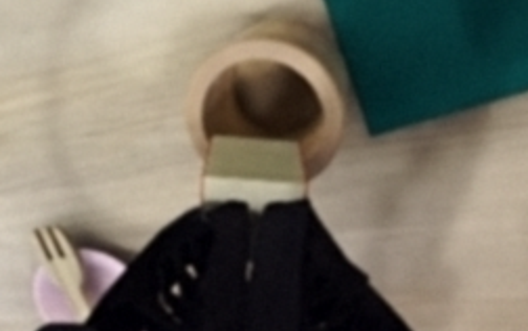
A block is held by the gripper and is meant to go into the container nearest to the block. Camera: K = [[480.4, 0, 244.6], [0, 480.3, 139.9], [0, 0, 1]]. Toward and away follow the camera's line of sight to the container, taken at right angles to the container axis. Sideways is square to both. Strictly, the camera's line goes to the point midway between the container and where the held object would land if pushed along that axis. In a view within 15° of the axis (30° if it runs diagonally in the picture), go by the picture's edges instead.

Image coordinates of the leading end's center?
(252,176)
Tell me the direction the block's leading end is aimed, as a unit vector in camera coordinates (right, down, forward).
[0.03, -0.42, 0.91]
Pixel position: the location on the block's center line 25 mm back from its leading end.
(251,216)
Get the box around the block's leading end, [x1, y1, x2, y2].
[207, 134, 300, 214]
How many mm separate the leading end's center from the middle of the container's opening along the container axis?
12.2 mm
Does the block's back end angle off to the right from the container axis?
yes
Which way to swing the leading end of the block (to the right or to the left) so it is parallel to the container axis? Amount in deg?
right, 11°
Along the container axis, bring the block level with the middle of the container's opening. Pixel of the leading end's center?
(259,162)
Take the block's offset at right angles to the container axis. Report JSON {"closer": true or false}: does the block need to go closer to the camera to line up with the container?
{"closer": true}
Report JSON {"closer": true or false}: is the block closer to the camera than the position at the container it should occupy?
{"closer": false}
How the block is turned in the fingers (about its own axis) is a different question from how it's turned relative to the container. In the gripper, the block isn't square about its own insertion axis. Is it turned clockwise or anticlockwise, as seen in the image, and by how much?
clockwise, 2°
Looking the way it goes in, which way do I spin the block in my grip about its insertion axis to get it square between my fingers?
Counterclockwise
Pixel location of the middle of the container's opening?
(261,120)
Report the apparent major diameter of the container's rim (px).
124 px
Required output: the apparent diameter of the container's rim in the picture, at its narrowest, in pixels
115 px
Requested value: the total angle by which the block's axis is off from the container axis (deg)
11°
